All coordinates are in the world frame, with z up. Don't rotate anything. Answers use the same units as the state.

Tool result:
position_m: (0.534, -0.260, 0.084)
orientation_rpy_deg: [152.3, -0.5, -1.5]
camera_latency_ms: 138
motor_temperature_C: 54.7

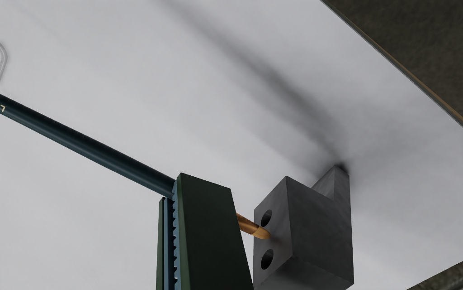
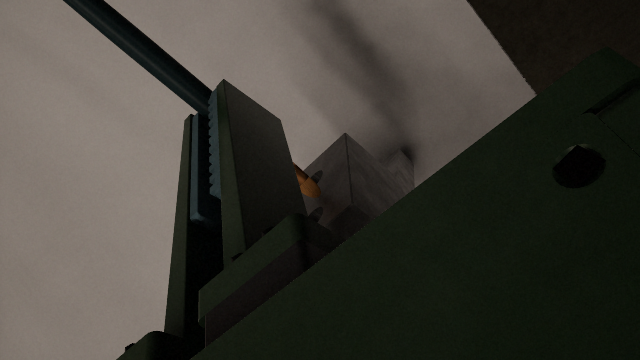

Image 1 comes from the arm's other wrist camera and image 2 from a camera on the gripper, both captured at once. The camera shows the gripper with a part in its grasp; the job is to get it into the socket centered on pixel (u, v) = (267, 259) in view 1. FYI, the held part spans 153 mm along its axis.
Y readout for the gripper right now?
-0.260 m
